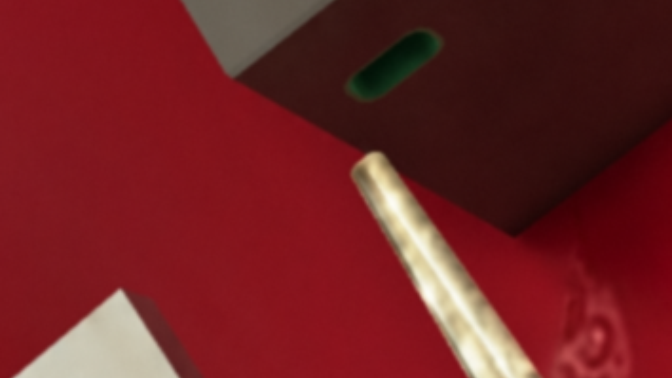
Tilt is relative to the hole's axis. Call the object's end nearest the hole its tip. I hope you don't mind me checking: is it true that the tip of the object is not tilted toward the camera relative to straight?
Yes
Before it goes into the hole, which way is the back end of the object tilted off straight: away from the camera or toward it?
The back end is tilted 6.8° toward the camera.
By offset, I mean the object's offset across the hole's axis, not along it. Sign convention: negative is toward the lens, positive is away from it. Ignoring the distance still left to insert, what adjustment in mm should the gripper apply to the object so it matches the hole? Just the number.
3.1
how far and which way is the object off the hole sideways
6.3 mm left
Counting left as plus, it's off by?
6.3 mm
